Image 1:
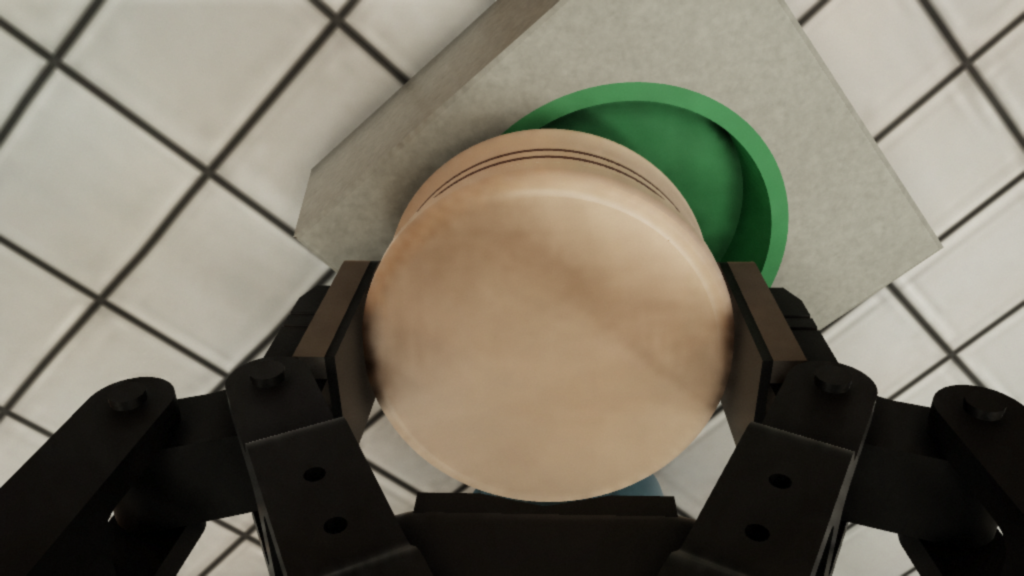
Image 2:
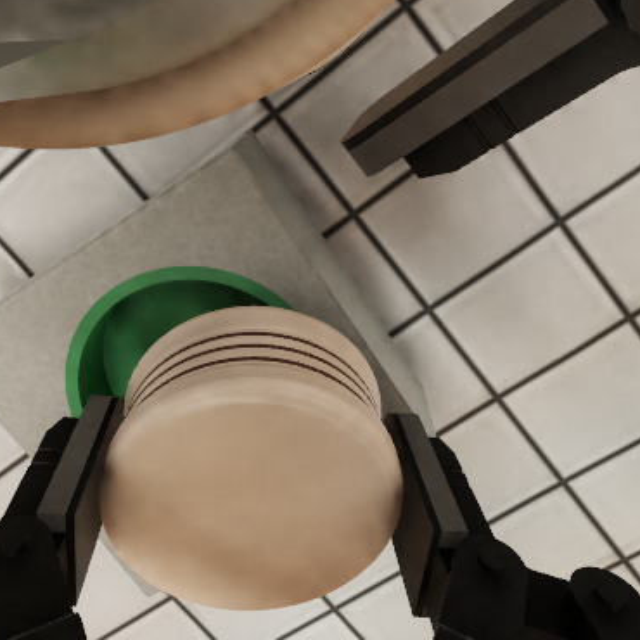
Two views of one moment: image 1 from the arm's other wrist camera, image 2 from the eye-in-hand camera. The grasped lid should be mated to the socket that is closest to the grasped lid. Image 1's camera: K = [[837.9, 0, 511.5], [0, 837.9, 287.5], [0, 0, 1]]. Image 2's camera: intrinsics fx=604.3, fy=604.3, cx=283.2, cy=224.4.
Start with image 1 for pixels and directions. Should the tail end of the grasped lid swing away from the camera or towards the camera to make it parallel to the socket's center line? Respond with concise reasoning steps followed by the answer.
Leading end at (547, 284)
30 mm back along its center line: (546, 356)
If it were straight, that would be at (569, 373)
The difference has a component of 22.1 px towards the camera
At about 4.62 px/mm, that's 22.1 / 4.62 = 4.8 mm
Its tail end leans asin(4.8 / 30) = 9° that way, so its leading end points away from the camera
=> Away
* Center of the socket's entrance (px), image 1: (618, 252)
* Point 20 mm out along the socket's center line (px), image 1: (639, 302)
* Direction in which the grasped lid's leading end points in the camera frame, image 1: [0.04, -0.41, 0.91]
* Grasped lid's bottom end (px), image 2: (253, 414)
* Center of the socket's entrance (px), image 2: (197, 395)
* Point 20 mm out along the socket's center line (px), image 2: (178, 439)
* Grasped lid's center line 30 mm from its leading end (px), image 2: (252, 512)
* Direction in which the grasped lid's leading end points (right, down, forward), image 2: [-0.04, -0.39, 0.92]
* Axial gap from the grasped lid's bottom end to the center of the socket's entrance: 8.3 mm
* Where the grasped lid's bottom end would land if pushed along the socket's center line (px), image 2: (257, 397)
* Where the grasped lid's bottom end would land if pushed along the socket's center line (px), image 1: (541, 264)
